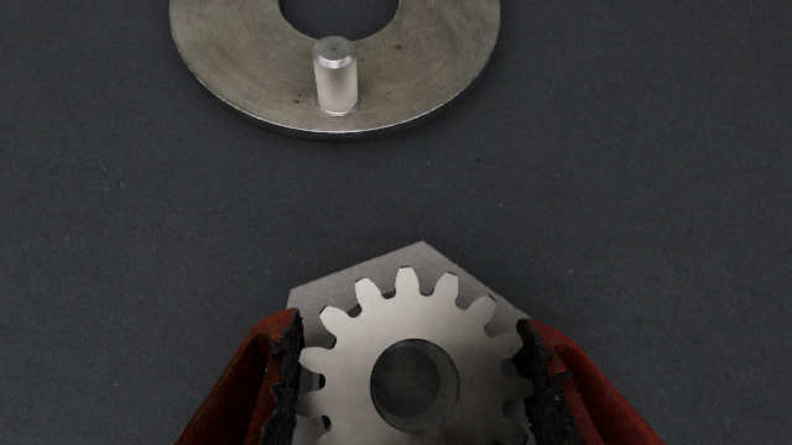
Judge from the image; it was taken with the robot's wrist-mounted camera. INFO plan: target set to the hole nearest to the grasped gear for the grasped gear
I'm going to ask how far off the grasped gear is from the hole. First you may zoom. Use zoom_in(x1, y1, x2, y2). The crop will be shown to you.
zoom_in(260, 45, 660, 445)
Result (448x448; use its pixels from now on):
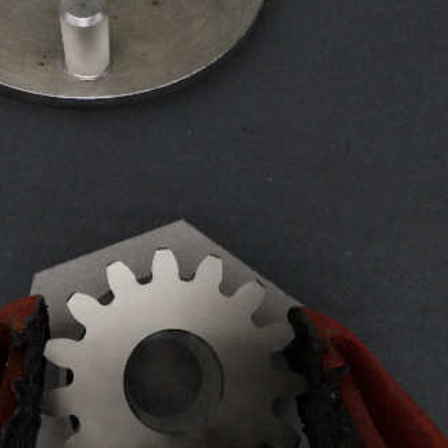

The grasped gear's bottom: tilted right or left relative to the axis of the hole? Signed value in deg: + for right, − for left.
+1

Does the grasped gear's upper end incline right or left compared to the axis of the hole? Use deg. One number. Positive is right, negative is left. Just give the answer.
-1

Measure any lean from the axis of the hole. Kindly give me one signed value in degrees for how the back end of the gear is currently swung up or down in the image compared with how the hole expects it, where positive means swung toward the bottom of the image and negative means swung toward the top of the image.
+8°

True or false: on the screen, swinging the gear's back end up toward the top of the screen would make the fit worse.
False

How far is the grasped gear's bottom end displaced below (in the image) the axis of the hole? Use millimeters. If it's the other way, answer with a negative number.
0

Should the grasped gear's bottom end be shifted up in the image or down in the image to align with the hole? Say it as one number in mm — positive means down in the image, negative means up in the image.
0

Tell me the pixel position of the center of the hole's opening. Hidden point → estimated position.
(164, 376)

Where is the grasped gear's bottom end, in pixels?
(164, 376)

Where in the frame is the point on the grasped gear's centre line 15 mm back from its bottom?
(169, 378)

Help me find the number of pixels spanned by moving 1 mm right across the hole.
4.8

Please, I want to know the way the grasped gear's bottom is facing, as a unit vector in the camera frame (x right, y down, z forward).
[-0.04, 0.29, 0.96]

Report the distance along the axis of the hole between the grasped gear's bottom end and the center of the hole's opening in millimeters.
Can't tell exactly when looking along the axis: about 0 to 11 mm. A side view would settle it.

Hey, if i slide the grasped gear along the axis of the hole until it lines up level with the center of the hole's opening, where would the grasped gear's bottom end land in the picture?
(162, 379)
